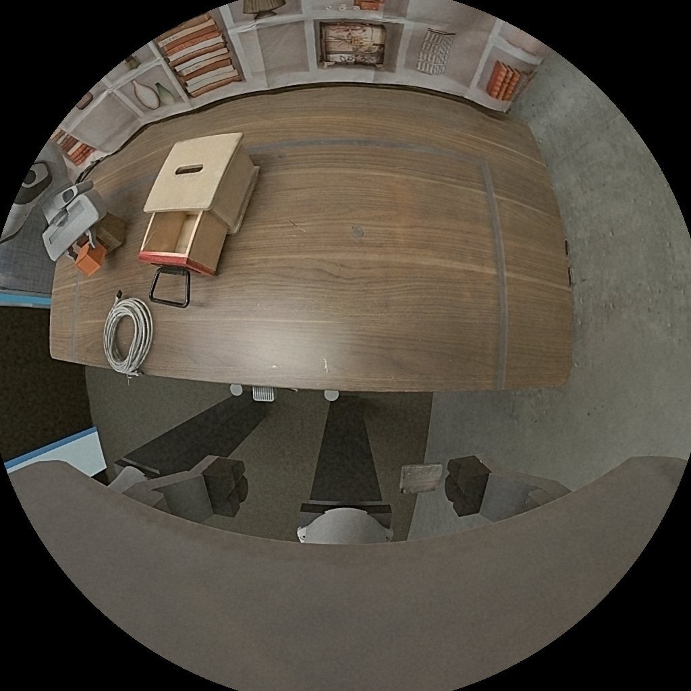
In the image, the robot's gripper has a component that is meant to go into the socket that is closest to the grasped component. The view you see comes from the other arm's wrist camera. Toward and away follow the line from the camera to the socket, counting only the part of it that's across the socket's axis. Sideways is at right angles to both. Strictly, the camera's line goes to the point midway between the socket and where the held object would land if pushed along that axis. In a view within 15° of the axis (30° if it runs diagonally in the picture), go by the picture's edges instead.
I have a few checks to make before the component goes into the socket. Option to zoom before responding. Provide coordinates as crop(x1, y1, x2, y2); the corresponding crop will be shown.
crop(50, 200, 150, 300)
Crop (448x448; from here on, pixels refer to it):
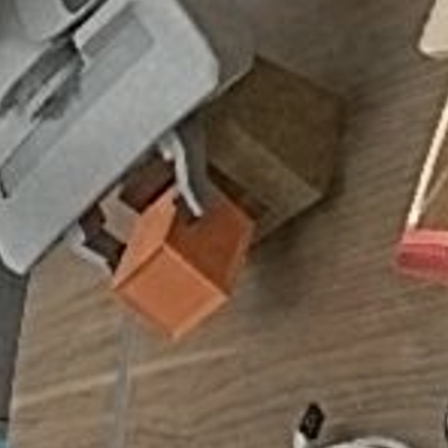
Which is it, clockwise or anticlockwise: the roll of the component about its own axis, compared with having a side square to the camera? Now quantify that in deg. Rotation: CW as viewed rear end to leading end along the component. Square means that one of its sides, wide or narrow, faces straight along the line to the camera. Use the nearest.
Clockwise, 23 deg
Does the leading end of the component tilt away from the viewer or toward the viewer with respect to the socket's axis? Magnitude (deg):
Away, 9 deg
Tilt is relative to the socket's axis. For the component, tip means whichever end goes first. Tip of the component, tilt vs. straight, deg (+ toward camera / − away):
-9°
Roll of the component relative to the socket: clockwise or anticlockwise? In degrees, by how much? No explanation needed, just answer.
Clockwise, 1 deg
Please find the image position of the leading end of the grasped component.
(196, 219)
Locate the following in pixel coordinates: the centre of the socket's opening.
(206, 204)
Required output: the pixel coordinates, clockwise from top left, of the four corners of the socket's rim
(143, 201), (200, 153), (270, 209), (213, 250)
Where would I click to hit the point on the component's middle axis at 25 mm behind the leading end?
(183, 253)
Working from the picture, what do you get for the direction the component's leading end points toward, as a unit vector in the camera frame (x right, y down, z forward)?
[-0.31, -0.89, 0.34]
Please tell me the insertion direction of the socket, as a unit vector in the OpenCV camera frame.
[-0.19, -0.95, 0.25]
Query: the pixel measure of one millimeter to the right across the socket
1.6
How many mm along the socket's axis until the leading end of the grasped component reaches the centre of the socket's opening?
11 mm
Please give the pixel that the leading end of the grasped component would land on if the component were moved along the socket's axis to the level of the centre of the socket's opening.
(202, 203)
